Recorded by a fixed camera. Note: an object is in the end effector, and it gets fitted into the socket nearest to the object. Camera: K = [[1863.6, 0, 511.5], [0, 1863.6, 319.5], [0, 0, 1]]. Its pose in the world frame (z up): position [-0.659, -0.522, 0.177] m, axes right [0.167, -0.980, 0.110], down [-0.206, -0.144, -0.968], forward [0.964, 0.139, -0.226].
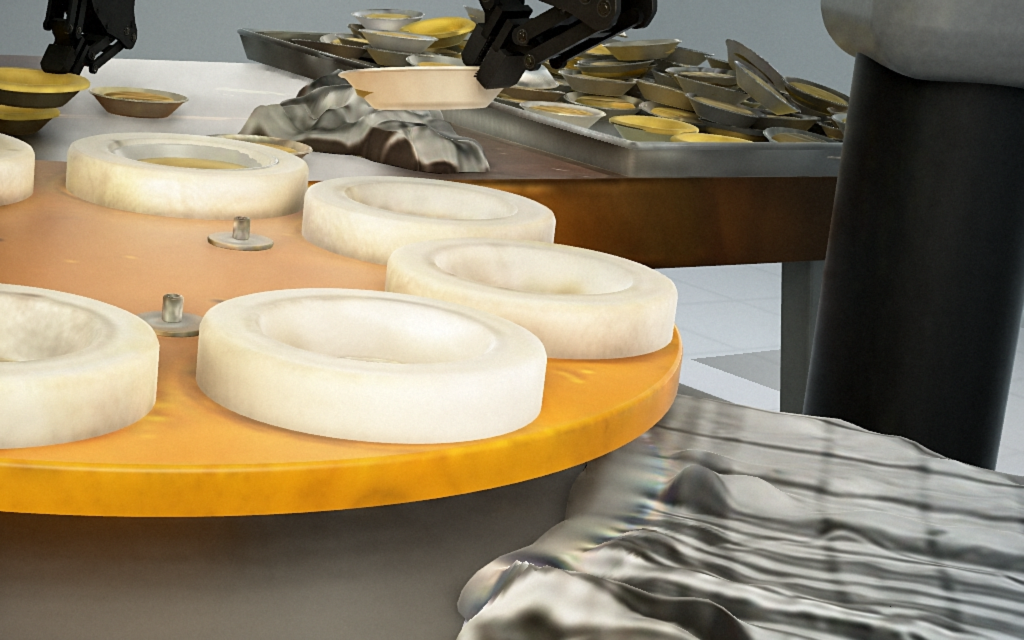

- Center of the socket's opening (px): x=431, y=201
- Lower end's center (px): x=430, y=108
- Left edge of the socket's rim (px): x=346, y=192
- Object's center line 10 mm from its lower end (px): x=430, y=83
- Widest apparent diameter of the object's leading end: 119 px
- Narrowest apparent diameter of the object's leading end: 4 px
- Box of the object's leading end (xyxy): [370, 105, 489, 110]
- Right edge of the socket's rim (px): x=515, y=210
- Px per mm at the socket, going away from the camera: 0.4
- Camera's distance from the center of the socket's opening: 77.2 cm
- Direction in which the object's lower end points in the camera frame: [0.02, 1.00, 0.08]
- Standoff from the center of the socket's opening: 37 mm
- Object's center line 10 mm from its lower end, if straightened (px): x=432, y=83
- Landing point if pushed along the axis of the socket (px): x=421, y=197
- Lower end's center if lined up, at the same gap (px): x=440, y=111
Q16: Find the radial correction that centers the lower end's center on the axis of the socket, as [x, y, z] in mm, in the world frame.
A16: [-7.5, -5.8, 0.0]
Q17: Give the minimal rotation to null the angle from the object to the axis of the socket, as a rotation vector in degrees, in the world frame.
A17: [9, -7, 0]
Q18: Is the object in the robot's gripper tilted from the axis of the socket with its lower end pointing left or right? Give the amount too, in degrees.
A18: 7 deg right
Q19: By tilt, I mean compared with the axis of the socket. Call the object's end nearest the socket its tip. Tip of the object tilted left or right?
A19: Right
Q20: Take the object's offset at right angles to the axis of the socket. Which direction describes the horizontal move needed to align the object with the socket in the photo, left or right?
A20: Right
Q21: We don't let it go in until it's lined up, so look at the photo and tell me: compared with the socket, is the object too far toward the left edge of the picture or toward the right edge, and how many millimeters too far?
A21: Toward the left edge, 4 mm
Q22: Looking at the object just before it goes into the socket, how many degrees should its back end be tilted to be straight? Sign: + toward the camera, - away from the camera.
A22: +9°
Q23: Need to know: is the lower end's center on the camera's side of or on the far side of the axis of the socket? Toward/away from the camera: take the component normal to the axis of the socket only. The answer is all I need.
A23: Far side
